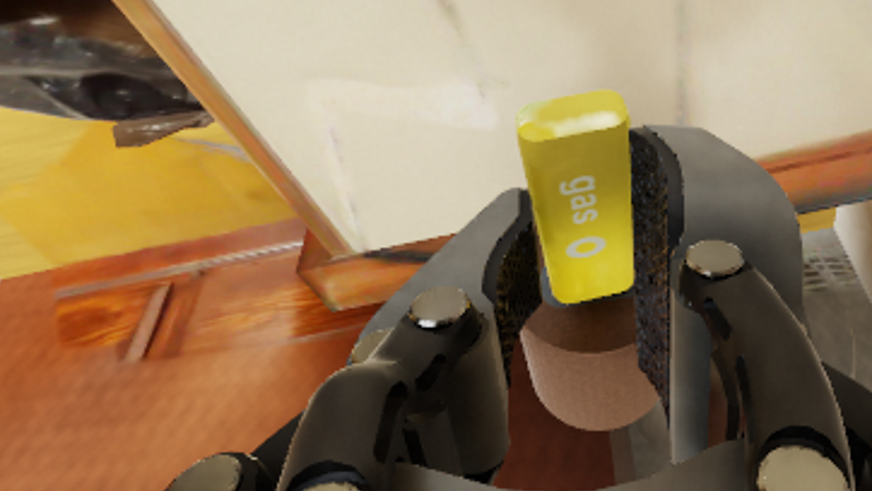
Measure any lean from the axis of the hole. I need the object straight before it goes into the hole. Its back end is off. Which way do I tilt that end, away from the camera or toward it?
Away from the camera.
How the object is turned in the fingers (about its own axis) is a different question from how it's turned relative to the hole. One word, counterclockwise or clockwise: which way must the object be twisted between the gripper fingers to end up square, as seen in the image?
clockwise
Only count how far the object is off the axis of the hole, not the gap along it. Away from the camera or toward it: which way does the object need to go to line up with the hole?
away
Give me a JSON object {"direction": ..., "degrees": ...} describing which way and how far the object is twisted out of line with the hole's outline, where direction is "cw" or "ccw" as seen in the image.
{"direction": "ccw", "degrees": 4}
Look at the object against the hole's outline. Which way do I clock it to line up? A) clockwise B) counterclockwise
A
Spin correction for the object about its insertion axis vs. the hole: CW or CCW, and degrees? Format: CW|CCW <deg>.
CW 4
